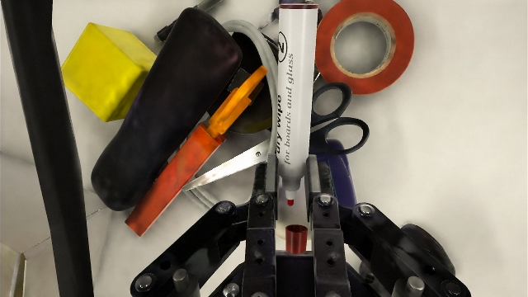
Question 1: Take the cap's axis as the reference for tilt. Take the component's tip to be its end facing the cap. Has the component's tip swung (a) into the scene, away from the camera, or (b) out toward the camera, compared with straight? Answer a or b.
a

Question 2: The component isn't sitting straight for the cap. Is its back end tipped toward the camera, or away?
Toward

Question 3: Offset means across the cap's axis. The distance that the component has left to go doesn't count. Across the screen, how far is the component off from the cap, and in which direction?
4.7 mm to the left

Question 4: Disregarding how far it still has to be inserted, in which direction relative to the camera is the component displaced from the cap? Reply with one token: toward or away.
toward
